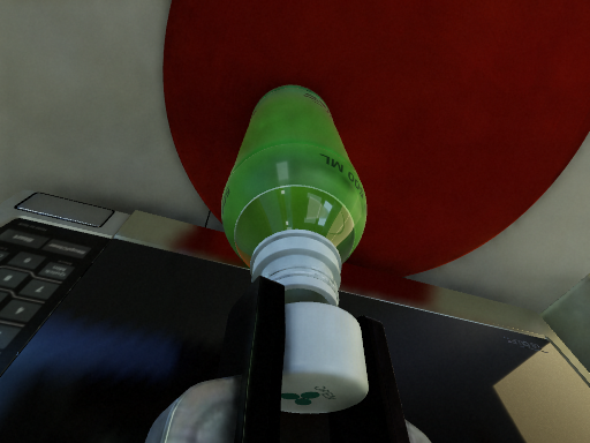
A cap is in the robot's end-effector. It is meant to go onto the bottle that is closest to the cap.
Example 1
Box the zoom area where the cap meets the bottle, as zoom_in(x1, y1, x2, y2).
zoom_in(220, 200, 420, 400)
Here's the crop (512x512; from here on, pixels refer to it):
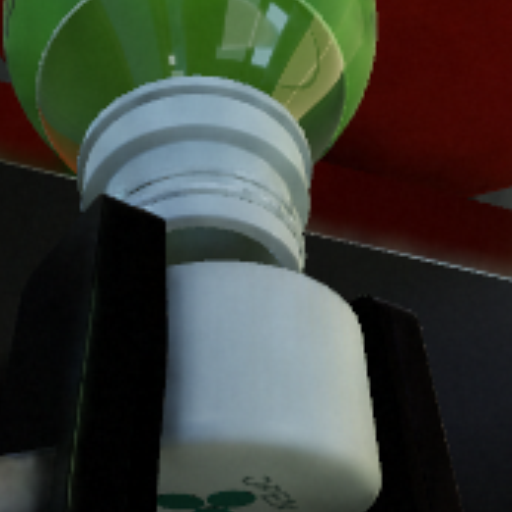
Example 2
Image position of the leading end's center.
[222, 330]
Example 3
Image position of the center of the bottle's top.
[198, 291]
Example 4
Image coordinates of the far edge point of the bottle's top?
[201, 358]
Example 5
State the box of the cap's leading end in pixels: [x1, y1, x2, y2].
[88, 254, 358, 391]
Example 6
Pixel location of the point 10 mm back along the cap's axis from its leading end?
[223, 421]
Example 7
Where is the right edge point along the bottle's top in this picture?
[304, 286]
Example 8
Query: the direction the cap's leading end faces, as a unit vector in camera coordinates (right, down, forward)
[0.02, -0.67, 0.74]
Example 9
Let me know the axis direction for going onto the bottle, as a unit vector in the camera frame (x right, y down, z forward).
[-0.02, -0.54, 0.84]
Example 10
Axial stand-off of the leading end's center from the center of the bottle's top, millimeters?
5.9 mm
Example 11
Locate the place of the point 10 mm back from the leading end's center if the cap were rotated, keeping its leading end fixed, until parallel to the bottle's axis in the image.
[227, 413]
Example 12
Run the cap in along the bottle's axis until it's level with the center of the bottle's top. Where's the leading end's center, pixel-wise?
[220, 288]
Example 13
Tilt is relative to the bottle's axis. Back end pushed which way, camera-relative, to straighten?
Toward the camera.
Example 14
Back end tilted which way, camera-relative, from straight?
Away from the camera.
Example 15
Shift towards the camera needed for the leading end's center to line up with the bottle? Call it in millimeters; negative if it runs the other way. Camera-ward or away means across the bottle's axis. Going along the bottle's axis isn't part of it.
-0.2
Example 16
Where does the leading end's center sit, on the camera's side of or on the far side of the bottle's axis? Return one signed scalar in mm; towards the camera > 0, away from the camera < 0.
0.2
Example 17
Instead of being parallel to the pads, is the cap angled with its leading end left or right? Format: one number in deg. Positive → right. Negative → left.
0.1
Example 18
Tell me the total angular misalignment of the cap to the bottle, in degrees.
9.8
